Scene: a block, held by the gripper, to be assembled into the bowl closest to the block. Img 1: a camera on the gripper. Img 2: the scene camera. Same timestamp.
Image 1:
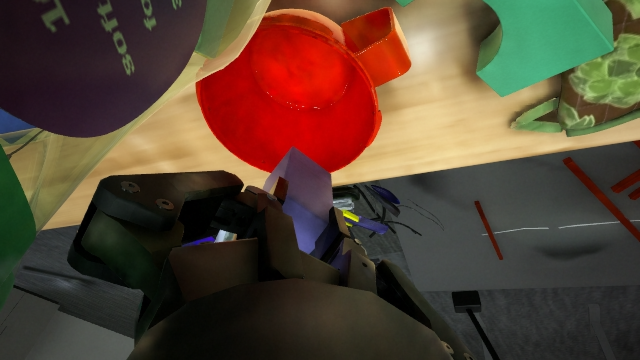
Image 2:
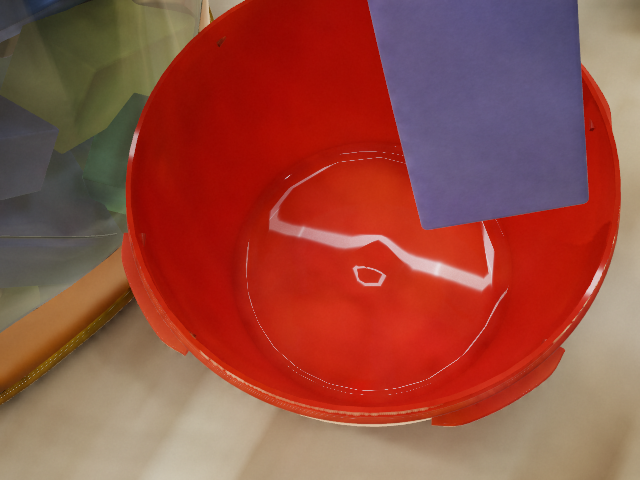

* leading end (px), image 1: (298, 176)
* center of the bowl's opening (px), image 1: (287, 117)
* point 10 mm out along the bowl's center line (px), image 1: (284, 126)
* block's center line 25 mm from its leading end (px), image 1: (295, 191)
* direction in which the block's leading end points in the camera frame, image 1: [0.02, -0.42, 0.91]
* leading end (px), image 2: (494, 165)
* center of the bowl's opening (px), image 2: (369, 168)
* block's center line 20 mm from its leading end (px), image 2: (484, 100)
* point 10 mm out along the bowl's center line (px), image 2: (369, 151)
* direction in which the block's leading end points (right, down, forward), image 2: [0.24, 0.67, 0.70]
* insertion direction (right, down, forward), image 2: [0.06, 0.38, 0.92]
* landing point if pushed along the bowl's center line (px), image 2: (481, 219)
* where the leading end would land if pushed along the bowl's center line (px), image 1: (304, 149)
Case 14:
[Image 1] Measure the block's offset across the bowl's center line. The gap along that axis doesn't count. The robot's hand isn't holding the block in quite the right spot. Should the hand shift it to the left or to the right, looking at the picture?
It should shift it to the left.
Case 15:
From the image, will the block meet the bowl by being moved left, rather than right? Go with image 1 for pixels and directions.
Yes
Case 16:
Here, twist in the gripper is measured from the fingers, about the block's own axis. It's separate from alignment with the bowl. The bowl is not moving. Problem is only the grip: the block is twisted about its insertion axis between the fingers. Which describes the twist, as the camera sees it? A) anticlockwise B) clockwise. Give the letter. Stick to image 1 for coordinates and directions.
B
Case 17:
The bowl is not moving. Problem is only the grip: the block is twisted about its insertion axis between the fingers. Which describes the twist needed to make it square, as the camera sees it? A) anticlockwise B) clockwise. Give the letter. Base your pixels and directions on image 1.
A
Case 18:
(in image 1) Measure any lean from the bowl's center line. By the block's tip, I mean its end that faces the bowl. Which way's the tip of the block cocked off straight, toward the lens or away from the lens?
Away
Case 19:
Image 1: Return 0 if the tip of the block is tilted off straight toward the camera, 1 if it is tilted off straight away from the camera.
1
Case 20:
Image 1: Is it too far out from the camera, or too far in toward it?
Too far out from the camera, 28 mm.
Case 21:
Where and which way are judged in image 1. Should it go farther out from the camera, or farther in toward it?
Farther in toward the camera, 28 mm.
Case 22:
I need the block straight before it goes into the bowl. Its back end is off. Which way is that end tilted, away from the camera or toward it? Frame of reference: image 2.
Away from the camera.
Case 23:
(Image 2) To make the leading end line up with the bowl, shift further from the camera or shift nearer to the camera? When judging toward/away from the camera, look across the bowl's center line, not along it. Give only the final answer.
further
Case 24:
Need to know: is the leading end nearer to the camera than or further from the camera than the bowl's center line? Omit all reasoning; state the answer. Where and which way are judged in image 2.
nearer
